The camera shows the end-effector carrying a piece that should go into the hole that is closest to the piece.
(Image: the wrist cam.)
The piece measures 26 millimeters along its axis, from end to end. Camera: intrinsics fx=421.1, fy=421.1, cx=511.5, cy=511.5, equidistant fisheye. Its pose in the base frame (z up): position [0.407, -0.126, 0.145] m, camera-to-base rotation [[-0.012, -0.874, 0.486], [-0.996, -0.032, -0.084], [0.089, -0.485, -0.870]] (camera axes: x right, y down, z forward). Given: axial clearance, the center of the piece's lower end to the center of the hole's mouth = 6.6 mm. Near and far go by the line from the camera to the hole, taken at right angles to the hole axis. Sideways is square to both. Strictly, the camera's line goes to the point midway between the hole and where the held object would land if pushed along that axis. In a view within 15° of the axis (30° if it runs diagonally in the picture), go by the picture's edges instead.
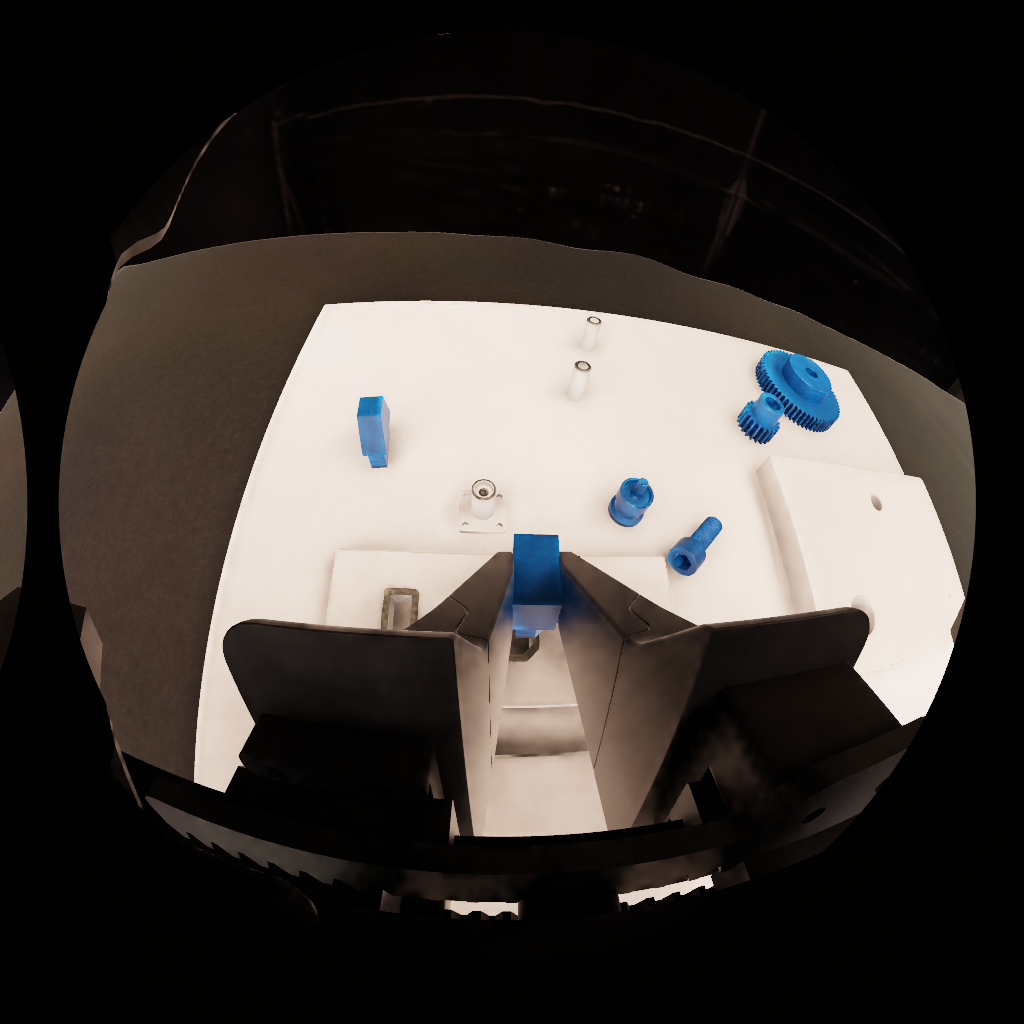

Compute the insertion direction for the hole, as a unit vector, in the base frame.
[0.00, 0.00, -1.00]
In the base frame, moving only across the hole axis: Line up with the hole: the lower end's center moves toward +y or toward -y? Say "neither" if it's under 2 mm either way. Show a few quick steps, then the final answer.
Move to the right ≈ -1.9 mm, along [-0.42, -0.91, 0.00]
Move further from the camera ≈ -4.2 mm, along [0.91, -0.42, 0.00]
y: -1.9 × -0.91 + -4.2 × -0.42 = 3.5 mm
Final answer: +y
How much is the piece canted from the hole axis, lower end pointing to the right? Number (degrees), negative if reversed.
8
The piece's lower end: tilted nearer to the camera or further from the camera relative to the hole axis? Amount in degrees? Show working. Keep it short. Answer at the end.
Lower end at x=530, y=611
20 mm back along its center line: x=535, y=578
If it were straight, that would be at x=540, y=590
The difference has a component of 9.2 px further from the camera
At about 3.58 px/mm, that's 9.2 / 3.58 = 2.6 mm
Its tail end leans asin(2.6 / 20) = 7° that way, so its lower end points nearer to the camera
Final answer: nearer, 7°
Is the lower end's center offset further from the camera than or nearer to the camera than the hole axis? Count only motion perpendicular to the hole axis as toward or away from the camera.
further
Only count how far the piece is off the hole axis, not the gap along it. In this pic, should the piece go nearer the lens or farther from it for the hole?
Nearer
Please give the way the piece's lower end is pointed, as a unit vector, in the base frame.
[-0.17, -0.07, -0.98]
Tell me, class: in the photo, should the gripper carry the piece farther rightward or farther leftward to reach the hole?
It should carry it farther leftward.
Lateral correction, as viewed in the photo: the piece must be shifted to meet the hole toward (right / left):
Left
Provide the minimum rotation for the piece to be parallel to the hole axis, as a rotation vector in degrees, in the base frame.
[4, -10, 0]
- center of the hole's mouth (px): x=517, y=625
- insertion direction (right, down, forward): [-0.09, 0.48, 0.87]
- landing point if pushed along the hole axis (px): x=528, y=616
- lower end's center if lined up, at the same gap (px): x=519, y=620
